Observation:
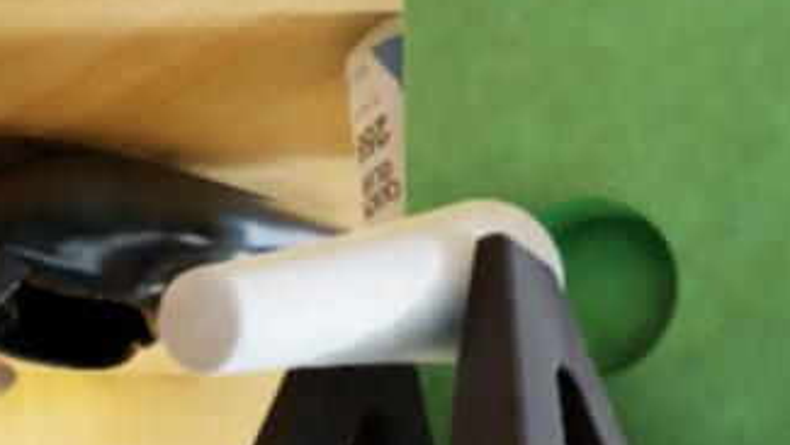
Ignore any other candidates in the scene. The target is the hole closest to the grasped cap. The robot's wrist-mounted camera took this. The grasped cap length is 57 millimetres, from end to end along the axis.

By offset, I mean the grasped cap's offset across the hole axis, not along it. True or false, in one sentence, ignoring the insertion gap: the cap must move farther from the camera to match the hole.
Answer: False, it must not move farther from the camera.
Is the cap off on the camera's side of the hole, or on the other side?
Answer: the other side
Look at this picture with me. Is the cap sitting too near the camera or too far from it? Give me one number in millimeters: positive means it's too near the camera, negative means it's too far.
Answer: -7.0 mm
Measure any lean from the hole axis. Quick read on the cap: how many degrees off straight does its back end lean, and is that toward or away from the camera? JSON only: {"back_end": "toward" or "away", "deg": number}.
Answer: {"back_end": "toward", "deg": 4.9}
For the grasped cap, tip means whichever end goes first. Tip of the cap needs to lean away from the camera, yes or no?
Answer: No
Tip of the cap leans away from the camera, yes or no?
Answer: Yes
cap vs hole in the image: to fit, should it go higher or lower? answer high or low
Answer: high
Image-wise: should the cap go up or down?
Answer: Up
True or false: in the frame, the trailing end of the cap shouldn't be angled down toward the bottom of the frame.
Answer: True
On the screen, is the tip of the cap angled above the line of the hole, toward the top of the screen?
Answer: Yes
